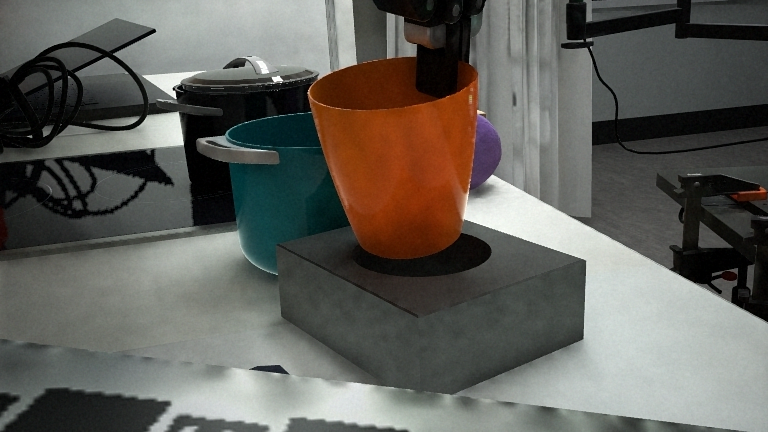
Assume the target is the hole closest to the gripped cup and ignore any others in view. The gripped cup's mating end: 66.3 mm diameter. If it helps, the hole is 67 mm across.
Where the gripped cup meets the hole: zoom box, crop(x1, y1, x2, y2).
crop(260, 0, 570, 310)
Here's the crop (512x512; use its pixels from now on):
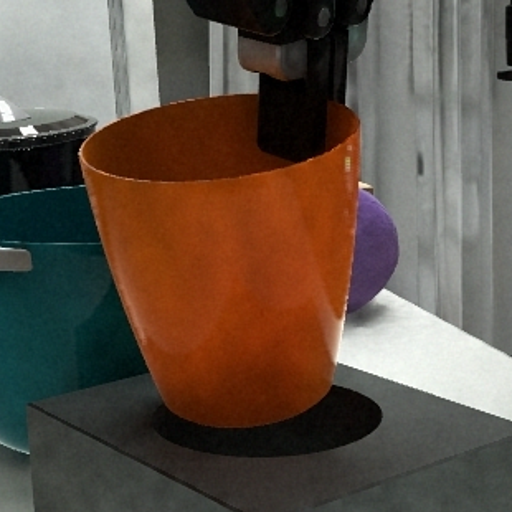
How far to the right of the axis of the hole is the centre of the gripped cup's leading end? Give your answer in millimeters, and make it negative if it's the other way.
-5
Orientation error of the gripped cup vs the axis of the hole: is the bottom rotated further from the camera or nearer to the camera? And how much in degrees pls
further, 10 degrees
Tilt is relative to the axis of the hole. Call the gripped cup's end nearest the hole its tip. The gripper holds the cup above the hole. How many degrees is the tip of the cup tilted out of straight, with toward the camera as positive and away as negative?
-10°
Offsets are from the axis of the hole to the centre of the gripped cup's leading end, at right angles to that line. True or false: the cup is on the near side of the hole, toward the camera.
False
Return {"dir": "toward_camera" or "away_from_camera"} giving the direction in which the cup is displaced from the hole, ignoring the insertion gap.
{"dir": "away_from_camera"}
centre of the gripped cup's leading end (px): (247,386)
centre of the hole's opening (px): (266,415)
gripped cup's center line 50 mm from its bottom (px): (229,231)
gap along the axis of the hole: 4 mm
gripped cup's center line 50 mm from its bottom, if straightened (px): (242,222)
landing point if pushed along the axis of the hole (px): (247,400)
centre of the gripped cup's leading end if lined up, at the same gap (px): (266,400)
